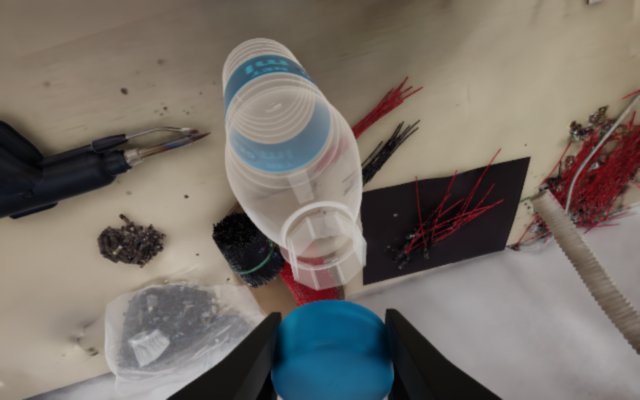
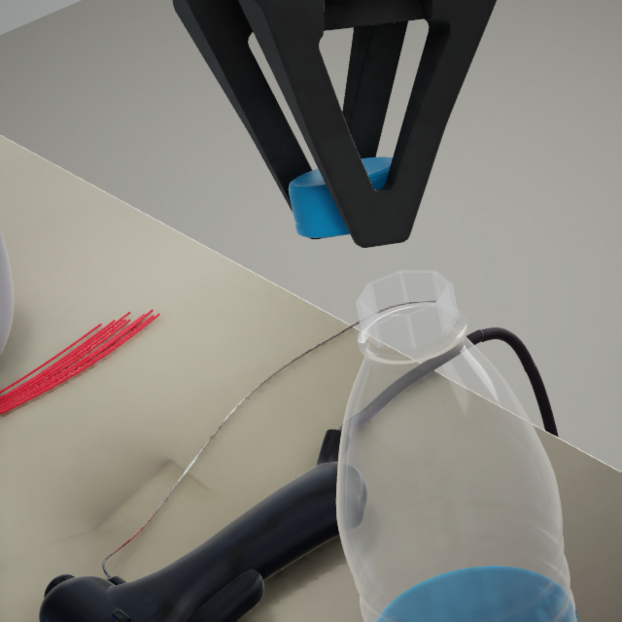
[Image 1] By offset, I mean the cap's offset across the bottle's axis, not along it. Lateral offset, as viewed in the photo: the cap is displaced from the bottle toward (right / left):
Left
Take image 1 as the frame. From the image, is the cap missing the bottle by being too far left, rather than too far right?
Yes
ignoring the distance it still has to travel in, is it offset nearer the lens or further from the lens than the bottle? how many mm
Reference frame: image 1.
further from the lens, 6.2 mm
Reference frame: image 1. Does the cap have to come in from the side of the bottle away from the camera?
Yes
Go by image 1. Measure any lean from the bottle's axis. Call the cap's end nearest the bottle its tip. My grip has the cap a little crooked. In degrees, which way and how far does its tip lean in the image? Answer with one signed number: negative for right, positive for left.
-13.3°
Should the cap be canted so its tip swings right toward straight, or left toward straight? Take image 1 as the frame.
Left
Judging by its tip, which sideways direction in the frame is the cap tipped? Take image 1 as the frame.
Right
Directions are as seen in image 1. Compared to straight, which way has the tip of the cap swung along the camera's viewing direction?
Away from the camera
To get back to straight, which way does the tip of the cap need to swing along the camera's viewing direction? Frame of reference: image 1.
Toward the camera
